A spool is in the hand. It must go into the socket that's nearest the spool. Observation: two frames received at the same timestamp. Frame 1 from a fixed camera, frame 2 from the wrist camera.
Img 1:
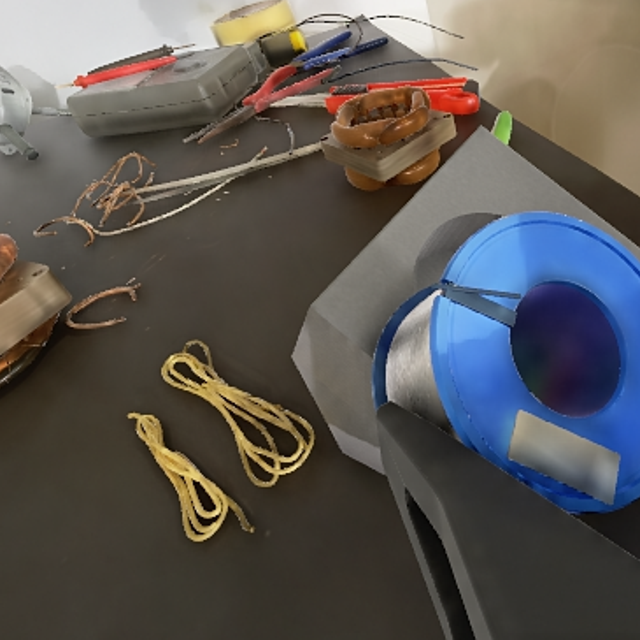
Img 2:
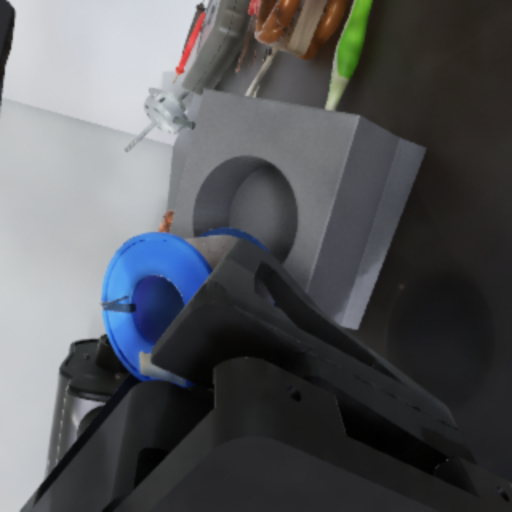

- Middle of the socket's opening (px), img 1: [501, 293]
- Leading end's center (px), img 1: [469, 380]
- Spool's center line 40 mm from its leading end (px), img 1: [566, 347]
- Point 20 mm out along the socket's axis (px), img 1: [537, 261]
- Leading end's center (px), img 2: [228, 288]
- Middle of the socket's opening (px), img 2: [241, 219]
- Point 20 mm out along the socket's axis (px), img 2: [208, 217]
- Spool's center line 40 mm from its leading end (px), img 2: [159, 310]
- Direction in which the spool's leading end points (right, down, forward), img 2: [0.55, -0.05, 0.83]
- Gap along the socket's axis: 3 mm
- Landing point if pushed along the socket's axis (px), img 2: [233, 288]
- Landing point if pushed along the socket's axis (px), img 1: [464, 383]
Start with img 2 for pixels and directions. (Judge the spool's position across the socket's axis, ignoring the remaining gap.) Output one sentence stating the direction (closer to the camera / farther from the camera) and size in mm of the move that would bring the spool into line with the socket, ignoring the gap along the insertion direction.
Move it 5 mm closer to the camera.
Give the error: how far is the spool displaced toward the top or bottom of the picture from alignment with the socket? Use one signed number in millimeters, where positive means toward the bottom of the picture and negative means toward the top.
+26 mm
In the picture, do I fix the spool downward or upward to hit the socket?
Fix it upward in the picture.
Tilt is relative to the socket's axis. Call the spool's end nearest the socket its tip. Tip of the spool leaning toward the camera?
No
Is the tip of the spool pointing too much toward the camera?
No
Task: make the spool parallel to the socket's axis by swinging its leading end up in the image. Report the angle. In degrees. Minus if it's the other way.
-5
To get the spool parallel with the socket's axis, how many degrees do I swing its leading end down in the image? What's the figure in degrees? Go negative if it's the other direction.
5
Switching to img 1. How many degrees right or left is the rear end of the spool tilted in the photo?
2° right.
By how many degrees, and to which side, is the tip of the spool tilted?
2° to the left
